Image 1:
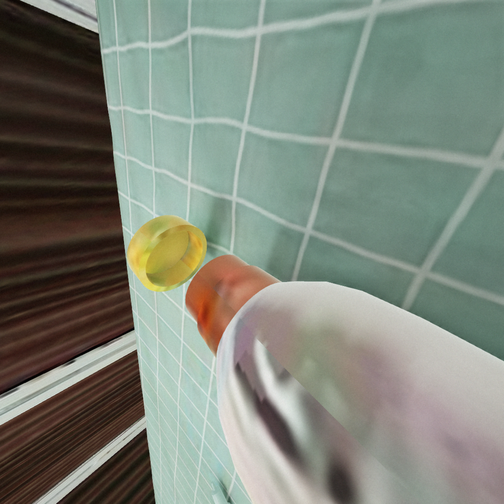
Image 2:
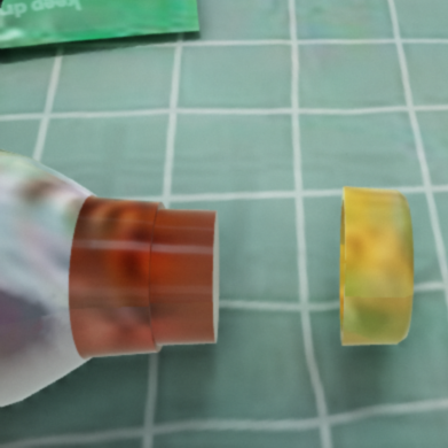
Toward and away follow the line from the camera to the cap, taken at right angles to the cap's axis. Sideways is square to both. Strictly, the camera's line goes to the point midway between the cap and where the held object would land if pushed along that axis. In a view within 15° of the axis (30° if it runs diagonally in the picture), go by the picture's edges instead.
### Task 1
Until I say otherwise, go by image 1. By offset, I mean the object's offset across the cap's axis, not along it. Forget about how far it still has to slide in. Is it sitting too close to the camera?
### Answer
Yes
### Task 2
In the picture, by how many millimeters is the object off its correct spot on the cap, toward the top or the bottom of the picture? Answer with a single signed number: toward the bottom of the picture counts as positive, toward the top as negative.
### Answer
-2.6 mm
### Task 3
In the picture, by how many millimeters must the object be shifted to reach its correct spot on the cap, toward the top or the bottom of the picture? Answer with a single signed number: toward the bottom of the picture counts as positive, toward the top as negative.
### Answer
+2.6 mm
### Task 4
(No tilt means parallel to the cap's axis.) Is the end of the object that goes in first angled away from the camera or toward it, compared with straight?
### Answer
away
